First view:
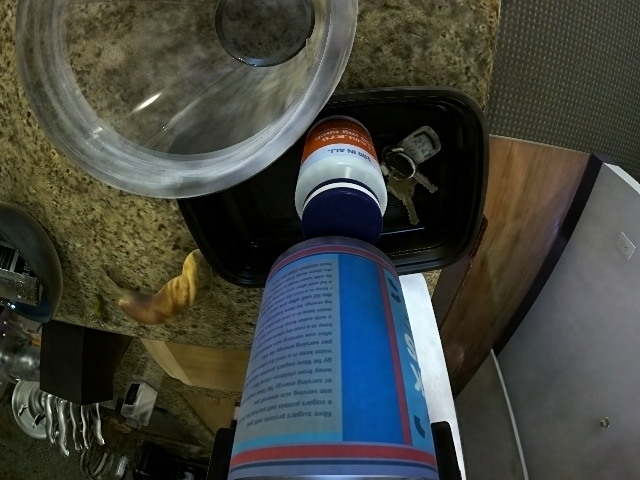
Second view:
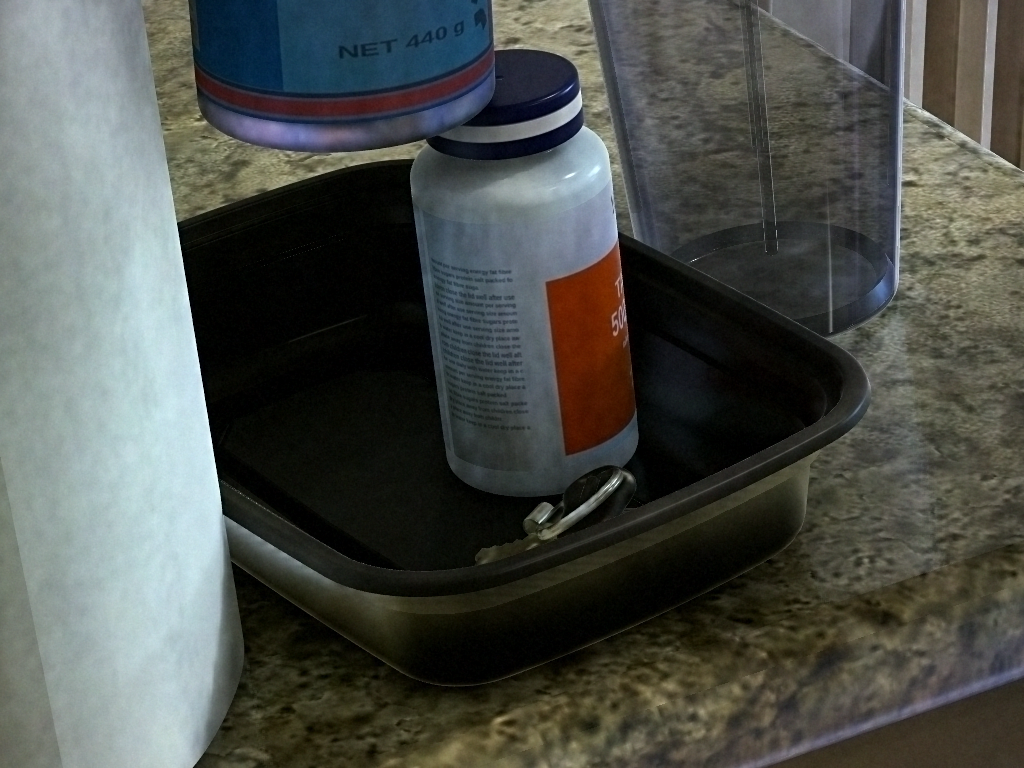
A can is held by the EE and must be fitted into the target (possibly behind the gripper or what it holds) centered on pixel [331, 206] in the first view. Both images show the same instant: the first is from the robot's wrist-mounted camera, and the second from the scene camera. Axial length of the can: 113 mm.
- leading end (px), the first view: (333, 289)
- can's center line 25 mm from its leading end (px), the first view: (333, 324)
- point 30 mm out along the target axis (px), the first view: (331, 231)
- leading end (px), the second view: (347, 99)
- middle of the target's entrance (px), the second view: (412, 345)
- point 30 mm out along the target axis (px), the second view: (398, 237)
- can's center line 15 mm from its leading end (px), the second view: (343, 41)
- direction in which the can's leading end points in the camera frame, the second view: [0.05, 0.90, 0.43]
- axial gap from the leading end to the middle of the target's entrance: 70 mm
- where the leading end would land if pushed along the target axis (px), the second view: (383, 356)
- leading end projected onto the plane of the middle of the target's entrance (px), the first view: (333, 216)
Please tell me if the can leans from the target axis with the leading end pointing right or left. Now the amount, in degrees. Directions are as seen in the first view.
1° left
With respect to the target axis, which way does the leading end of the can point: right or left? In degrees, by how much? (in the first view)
1° left
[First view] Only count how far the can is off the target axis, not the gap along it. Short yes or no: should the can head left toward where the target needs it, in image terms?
Yes
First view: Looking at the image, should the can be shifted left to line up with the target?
Yes
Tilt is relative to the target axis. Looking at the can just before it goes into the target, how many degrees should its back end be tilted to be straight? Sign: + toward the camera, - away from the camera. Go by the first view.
-4°
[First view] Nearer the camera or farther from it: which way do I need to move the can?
Nearer the camera.
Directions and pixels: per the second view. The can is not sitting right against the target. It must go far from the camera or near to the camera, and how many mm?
Far from the camera, by 4 mm.
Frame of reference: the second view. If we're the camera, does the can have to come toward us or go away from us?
away from us
